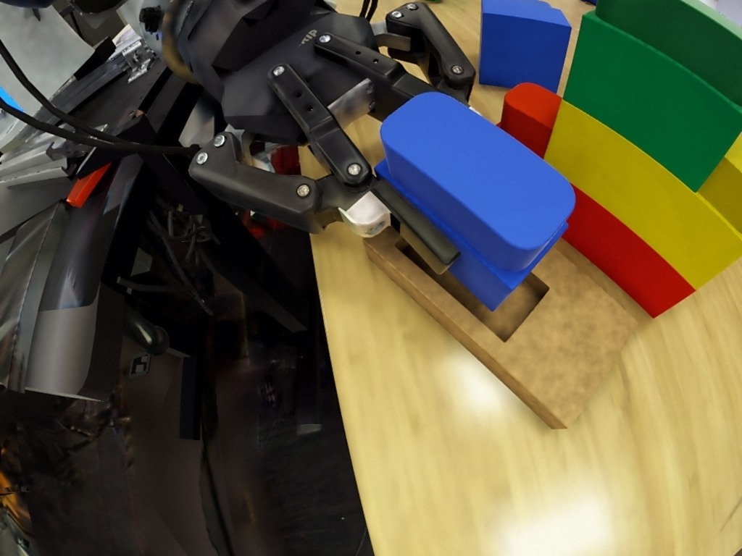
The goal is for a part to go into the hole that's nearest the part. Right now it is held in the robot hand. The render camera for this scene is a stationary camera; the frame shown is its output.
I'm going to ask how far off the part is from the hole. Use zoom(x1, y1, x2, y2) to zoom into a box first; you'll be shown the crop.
zoom(320, 60, 740, 480)
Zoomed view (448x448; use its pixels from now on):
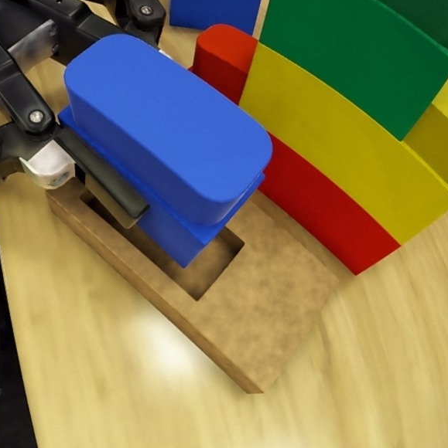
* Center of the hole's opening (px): (162, 219)
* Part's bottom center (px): (152, 188)
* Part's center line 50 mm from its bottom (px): (163, 120)
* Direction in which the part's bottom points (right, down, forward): [0.19, 0.27, 0.95]
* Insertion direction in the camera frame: [0.15, 0.42, 0.90]
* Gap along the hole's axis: 6.3 mm
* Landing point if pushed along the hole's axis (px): (151, 196)

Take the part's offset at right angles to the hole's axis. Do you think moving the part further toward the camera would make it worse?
No

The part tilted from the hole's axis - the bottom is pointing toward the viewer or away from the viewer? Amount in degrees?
Away, 9 deg

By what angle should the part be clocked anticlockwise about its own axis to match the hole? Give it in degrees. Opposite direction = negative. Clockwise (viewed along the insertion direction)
+1

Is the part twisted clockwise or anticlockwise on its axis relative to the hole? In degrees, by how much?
Clockwise, 1 deg
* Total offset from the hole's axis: 11.8 mm
